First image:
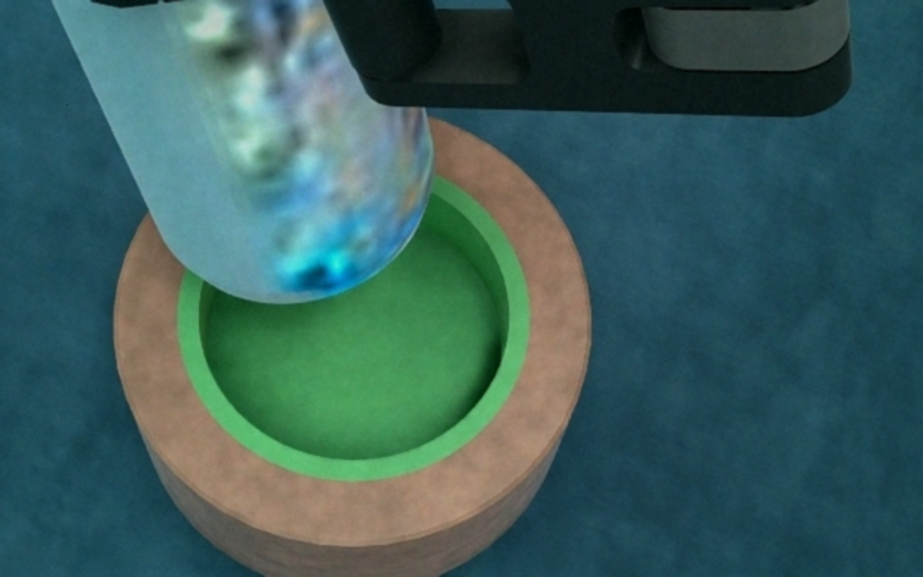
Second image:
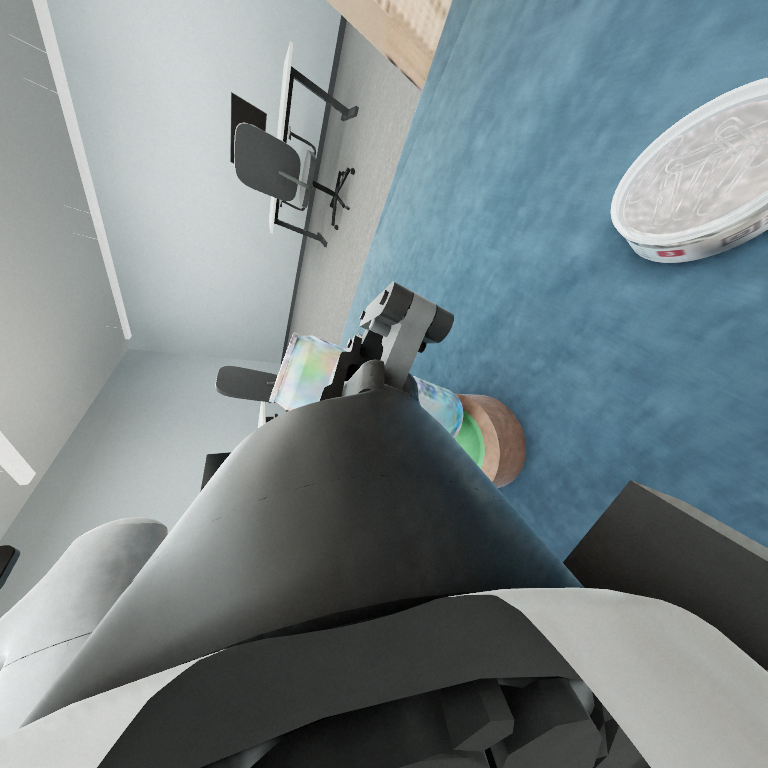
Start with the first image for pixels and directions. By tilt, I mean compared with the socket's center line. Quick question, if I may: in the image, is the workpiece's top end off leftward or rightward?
It is off 10° leftward.

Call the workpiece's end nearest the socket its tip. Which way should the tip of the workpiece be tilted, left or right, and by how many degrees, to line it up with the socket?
Left, 10 degrees

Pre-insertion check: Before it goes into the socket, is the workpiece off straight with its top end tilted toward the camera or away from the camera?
Its top end is tilted 13° away from the camera.

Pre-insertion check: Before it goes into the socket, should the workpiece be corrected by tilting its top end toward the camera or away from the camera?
Its top end should be tilted 13° toward the camera.

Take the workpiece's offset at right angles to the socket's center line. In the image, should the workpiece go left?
No

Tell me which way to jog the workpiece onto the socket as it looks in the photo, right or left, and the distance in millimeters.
Right, 9.9 millimeters

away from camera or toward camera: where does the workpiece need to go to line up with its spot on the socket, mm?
toward camera, 20.6 mm

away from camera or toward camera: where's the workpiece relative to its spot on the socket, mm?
away from camera, 20.6 mm

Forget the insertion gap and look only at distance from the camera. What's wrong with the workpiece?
Too far from the camera.
